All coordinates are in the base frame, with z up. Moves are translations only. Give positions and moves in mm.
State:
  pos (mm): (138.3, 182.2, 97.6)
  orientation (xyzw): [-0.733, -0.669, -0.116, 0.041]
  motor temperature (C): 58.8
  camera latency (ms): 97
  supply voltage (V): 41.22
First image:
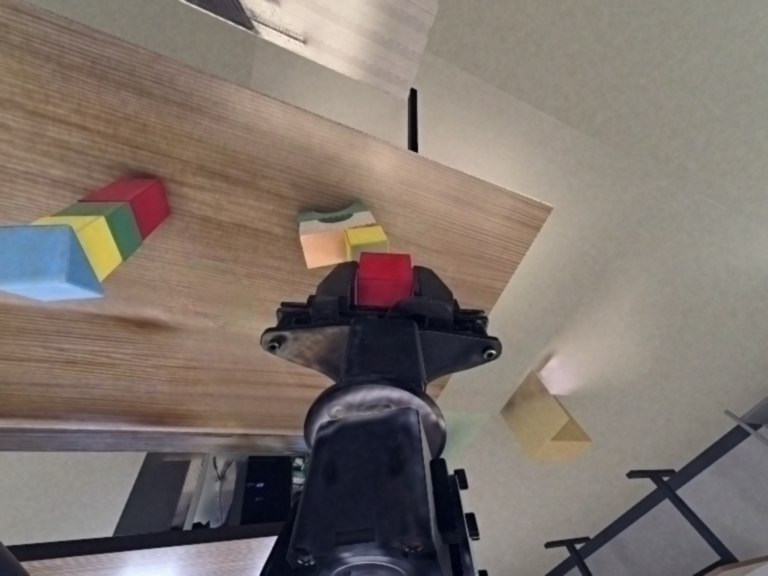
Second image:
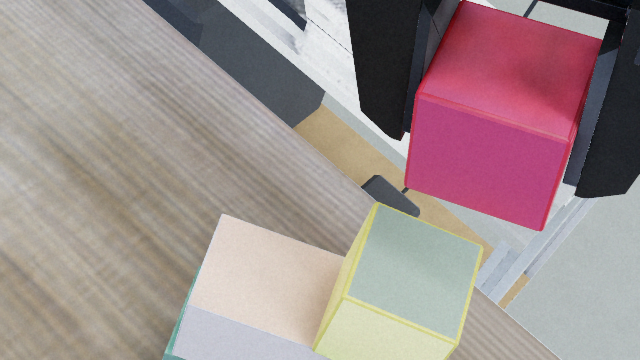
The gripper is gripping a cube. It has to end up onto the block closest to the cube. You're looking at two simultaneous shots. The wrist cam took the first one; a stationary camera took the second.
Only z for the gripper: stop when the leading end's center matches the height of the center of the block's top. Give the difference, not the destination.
(0.0, 0.0, -35.1)
